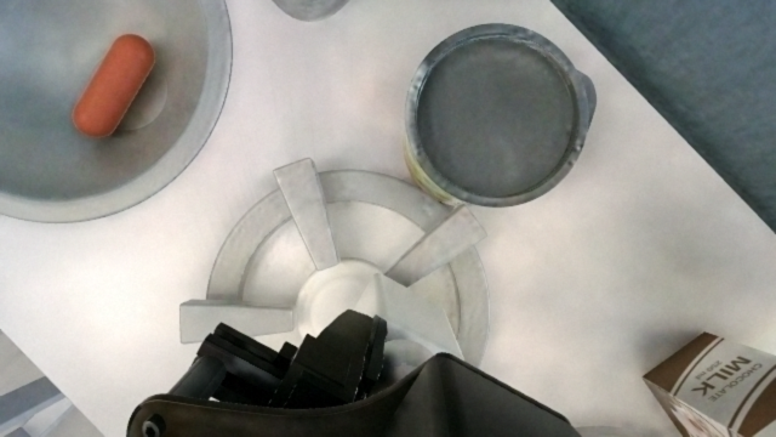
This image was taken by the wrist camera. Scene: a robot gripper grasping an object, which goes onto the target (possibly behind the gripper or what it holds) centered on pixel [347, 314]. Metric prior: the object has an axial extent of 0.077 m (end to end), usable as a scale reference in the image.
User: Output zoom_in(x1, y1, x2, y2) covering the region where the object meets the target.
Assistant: zoom_in(240, 187, 490, 437)
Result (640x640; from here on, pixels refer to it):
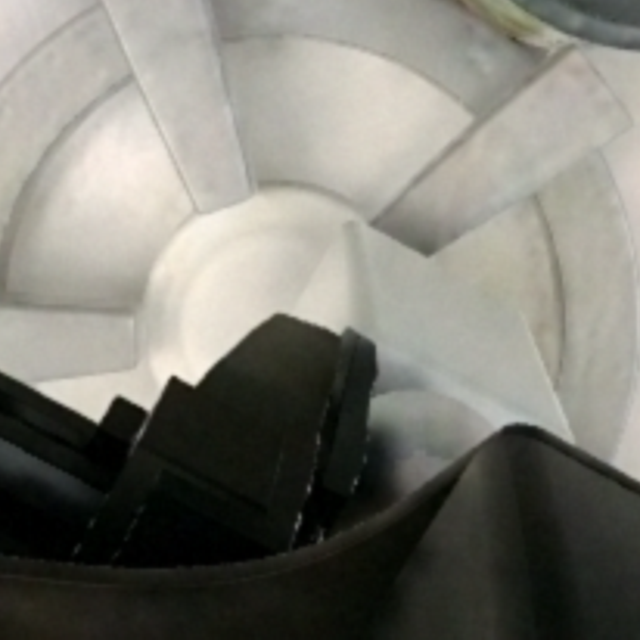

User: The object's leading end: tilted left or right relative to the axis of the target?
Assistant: Left

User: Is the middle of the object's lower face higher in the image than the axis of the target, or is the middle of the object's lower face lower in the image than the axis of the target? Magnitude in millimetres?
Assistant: 1.1 mm lower

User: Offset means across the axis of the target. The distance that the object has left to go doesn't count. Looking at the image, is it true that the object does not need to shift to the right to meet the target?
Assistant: Yes

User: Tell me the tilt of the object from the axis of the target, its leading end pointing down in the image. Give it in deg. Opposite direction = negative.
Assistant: -4

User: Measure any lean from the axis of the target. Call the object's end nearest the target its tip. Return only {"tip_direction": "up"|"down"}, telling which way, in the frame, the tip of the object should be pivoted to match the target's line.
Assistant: {"tip_direction": "down"}
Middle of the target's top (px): [275, 326]
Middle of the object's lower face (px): [387, 353]
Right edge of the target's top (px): [378, 326]
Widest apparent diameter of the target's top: 205 px
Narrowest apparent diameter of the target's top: 200 px
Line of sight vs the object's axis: 17°

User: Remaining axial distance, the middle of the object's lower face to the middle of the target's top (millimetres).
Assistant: Can't tell exactly from nearly end-on: roughly 12 to 34 mm. A side view would settle it.
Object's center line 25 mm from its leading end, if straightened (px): [391, 393]
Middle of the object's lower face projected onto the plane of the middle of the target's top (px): [385, 332]
